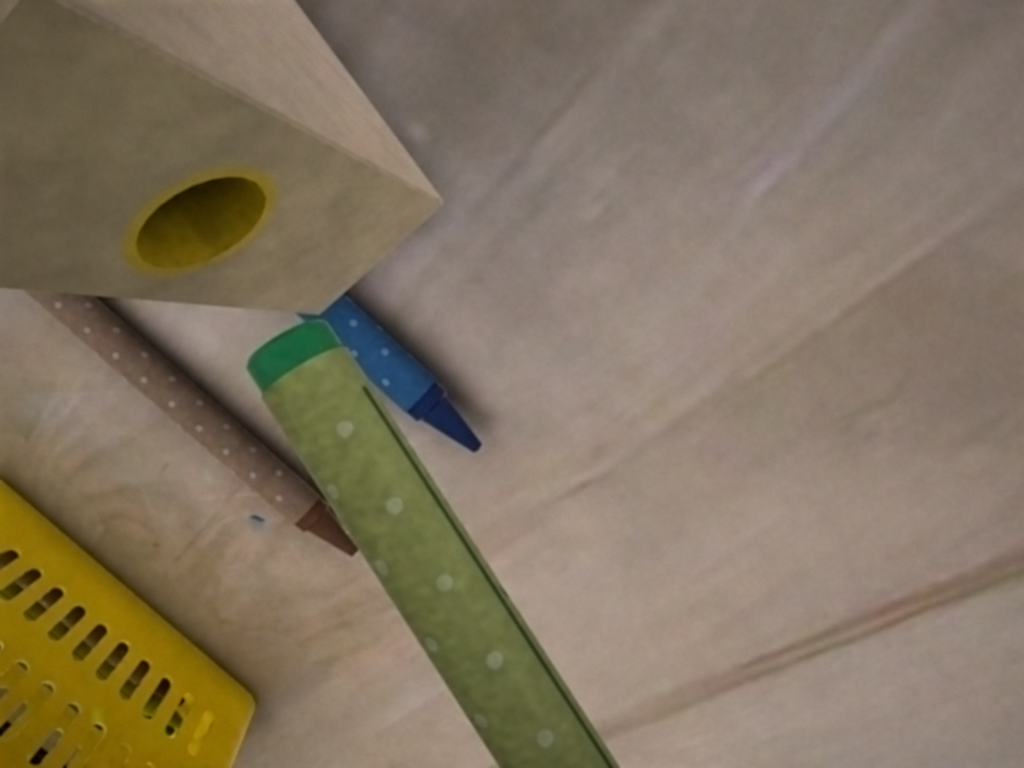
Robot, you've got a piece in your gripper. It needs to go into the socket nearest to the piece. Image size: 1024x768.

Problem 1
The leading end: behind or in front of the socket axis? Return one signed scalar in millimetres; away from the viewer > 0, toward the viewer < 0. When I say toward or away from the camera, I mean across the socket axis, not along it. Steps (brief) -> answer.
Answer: Leading end at (285,342), socket at (204,224)
Gap along the axis ≈ 10.7 mm
Pushed straight in, it lands at (216,242)
Its miss has a component of 21.6 px away from the viewer
Scale that way ≈ 6.43 px/mm
Offset = 21.6 / 6.43 = 3.4 mm
Final answer: 3.4
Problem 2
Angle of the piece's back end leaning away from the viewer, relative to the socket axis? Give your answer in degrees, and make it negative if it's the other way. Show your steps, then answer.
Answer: If it were straight, the piece would be seen about 70° from end-on
It's seen about 76° from end-on
Its back end leans 76 - 70 = 6° away from the viewer, so its leading end points toward the viewer
Final answer: 6
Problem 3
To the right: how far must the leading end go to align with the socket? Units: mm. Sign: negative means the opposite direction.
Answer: 0.0
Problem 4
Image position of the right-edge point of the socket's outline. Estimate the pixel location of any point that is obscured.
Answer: (264,191)
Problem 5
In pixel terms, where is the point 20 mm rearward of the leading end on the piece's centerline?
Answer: (417,547)
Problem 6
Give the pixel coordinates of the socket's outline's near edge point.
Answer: (181,191)
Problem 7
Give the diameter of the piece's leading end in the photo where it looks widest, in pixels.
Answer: 95
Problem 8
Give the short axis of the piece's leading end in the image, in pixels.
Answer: 22
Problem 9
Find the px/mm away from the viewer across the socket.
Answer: 6.8
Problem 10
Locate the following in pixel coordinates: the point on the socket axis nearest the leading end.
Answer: (276,330)
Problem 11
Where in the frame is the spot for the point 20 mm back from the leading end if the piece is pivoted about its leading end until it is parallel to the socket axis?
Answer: (423,544)
